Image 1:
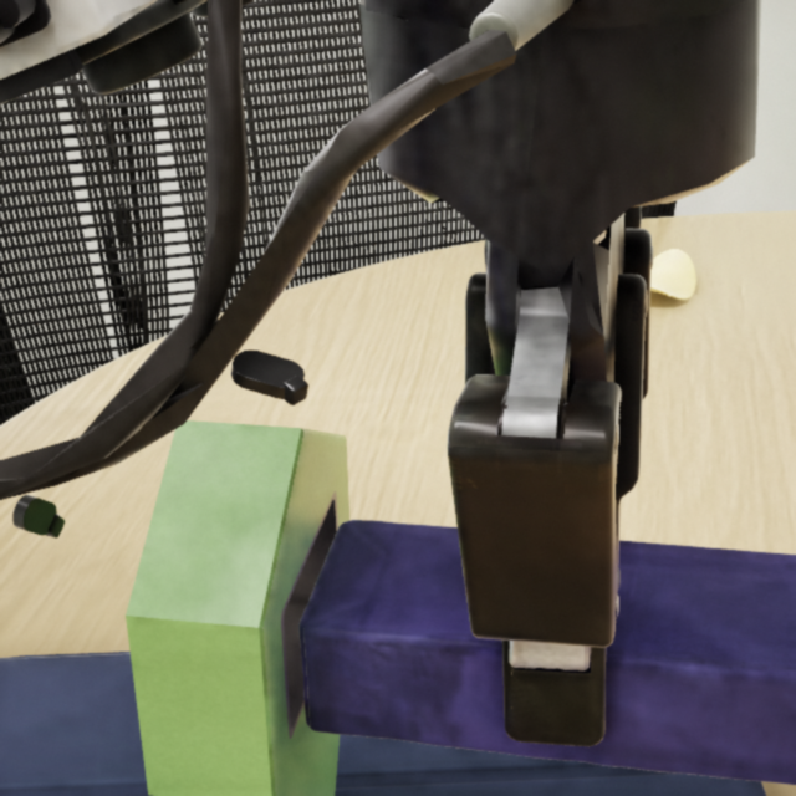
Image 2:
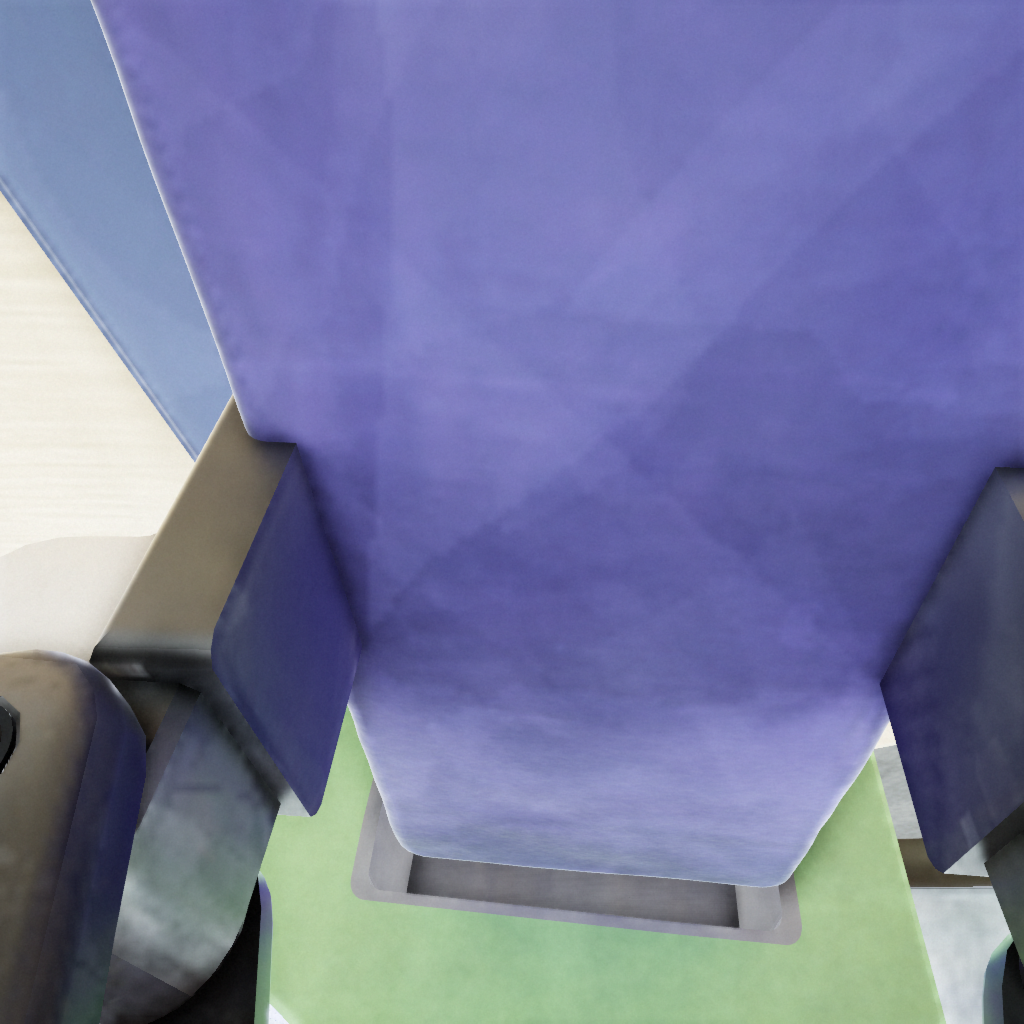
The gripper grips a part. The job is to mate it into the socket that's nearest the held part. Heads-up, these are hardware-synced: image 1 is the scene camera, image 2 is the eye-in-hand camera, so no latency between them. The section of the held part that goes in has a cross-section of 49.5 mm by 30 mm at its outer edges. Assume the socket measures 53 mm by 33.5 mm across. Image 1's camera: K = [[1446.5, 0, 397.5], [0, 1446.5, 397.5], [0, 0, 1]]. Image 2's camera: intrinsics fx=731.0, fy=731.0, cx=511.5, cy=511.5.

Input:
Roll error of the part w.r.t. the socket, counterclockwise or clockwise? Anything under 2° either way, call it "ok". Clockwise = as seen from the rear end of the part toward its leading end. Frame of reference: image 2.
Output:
ok

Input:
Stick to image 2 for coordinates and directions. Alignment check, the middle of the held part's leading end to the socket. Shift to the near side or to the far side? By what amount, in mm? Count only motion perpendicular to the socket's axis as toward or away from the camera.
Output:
1.5 mm to the near side

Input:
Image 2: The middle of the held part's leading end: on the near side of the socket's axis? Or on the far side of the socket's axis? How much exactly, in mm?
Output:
1.5 mm to the far side

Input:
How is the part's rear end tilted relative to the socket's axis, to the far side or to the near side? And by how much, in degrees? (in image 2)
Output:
0°
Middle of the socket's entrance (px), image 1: [314, 608]
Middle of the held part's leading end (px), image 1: [320, 619]
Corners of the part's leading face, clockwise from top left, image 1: [338, 519], [343, 614], [300, 727], [293, 625]
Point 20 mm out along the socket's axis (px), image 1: [394, 615]
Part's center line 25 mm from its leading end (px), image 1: [422, 629]
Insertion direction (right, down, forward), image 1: [-0.98, -0.06, 0.17]
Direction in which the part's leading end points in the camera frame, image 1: [-0.98, -0.07, 0.18]
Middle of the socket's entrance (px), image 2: [572, 783]
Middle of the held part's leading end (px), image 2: [589, 767]
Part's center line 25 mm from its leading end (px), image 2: [597, 666]
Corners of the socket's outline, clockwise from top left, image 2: [413, 670], [749, 692], [785, 932], [361, 891]
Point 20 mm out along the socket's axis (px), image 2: [574, 708]
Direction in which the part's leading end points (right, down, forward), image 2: [0.04, 0.72, 0.70]
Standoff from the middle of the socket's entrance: 2.1 mm
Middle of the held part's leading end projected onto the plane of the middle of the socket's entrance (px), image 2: [589, 774]
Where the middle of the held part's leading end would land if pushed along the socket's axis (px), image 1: [312, 618]

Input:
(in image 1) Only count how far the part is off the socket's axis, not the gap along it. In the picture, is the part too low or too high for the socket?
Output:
It's too low in the picture.

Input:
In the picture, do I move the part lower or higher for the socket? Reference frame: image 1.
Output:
Move it higher in the picture.
